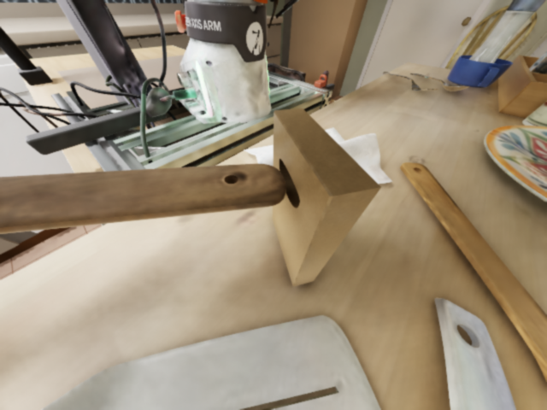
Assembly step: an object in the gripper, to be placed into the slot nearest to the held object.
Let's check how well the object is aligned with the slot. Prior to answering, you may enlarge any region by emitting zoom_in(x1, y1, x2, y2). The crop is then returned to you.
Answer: zoom_in(30, 60, 370, 400)
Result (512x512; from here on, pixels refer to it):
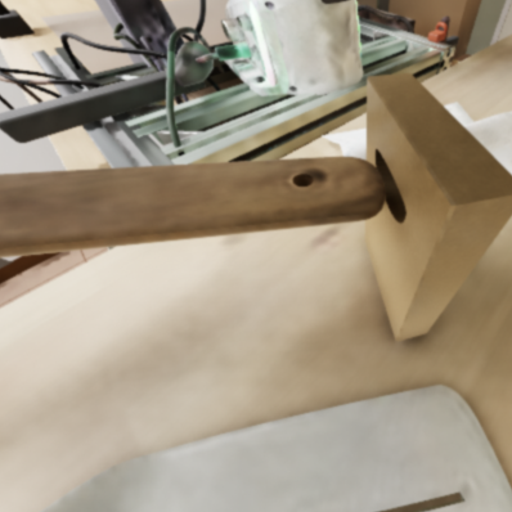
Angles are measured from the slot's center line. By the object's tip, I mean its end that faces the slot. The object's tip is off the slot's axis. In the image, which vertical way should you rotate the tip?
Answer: Up
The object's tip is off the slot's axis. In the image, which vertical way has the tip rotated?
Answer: Down
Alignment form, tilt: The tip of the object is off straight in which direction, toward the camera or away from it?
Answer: The tip is off straight by 5° away from the camera.
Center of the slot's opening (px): [387, 187]
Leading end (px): [379, 187]
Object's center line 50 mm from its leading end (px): [209, 200]
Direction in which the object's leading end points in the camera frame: [0.96, -0.11, 0.27]
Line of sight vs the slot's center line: 74 degrees
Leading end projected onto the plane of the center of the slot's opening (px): [387, 185]
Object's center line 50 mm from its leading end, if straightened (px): [218, 213]
